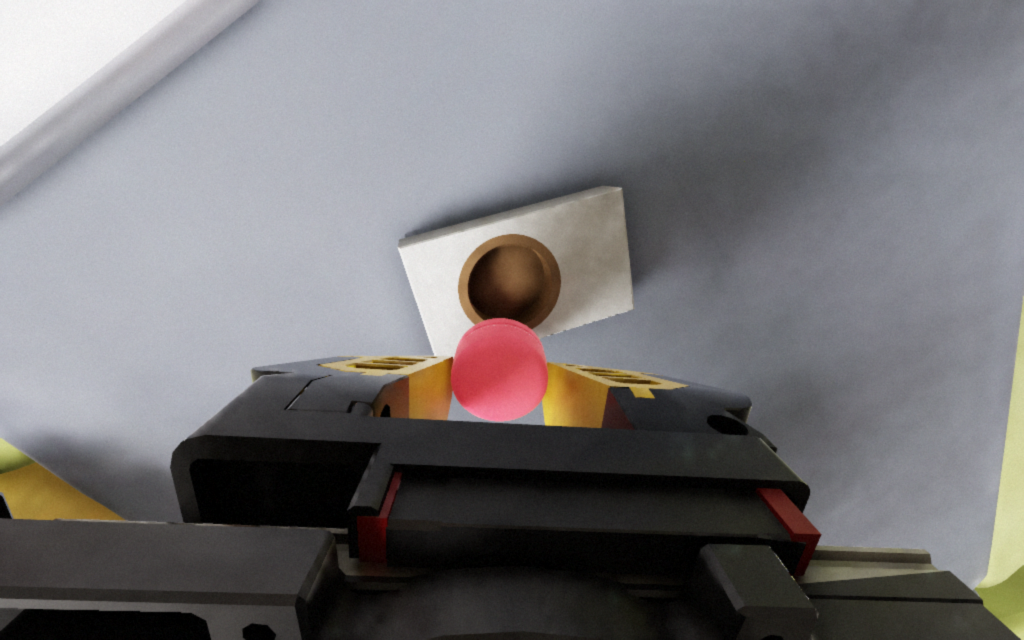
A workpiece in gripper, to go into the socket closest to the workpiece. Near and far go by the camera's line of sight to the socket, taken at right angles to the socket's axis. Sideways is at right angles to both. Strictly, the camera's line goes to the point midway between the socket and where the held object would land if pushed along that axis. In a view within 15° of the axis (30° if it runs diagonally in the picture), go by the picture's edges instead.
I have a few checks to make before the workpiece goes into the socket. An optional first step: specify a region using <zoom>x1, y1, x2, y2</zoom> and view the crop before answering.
<zoom>380, 240, 640, 500</zoom>
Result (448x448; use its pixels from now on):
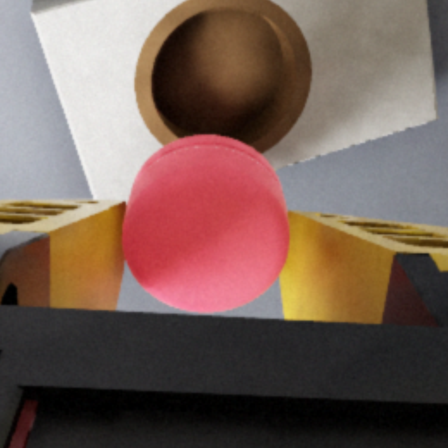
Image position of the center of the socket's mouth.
(225,81)
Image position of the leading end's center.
(207,203)
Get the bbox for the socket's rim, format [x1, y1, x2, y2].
[151, 6, 296, 150]
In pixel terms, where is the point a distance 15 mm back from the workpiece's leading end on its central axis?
(206,243)
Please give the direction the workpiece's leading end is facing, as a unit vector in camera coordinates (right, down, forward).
[-0.02, -0.40, 0.92]
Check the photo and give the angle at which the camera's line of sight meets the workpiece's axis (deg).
29.2°
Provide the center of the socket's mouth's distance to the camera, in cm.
15.0 cm
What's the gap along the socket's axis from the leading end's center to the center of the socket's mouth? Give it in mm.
16.0 mm
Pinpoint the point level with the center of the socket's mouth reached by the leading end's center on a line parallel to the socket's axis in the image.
(192,172)
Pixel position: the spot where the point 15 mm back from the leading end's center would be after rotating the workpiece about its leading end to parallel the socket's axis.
(223,239)
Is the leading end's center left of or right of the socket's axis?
left
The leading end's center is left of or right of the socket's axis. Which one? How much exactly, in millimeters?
left, 16.6 mm
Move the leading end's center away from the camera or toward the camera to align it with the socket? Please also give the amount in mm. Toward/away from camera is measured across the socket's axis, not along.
toward, 14.6 mm
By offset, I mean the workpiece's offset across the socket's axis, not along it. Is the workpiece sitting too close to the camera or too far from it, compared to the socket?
Too far
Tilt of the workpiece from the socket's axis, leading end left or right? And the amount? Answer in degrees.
right, 12.1°
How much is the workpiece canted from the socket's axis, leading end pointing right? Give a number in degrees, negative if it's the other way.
12.1
